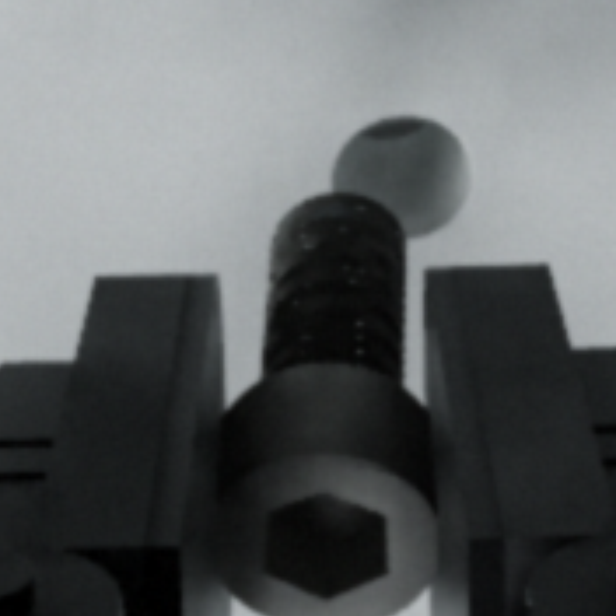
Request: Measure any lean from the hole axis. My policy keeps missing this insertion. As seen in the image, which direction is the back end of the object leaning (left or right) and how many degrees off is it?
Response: Left, 6 degrees
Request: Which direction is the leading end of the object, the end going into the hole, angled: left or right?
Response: right
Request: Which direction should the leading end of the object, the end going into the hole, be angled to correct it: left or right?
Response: left
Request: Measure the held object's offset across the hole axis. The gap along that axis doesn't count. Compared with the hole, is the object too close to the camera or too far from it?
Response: Too close
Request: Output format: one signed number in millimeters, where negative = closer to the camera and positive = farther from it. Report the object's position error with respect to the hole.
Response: -3.0
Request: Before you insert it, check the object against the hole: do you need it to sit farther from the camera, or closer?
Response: Farther
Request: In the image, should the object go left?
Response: No
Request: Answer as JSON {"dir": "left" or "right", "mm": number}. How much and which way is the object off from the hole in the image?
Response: {"dir": "left", "mm": 4.6}
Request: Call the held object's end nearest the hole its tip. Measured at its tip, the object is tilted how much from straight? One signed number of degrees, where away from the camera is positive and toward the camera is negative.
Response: -4°
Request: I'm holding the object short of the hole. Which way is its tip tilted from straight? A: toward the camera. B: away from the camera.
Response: A
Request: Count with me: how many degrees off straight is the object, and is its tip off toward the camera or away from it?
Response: 4 degrees, toward the camera.
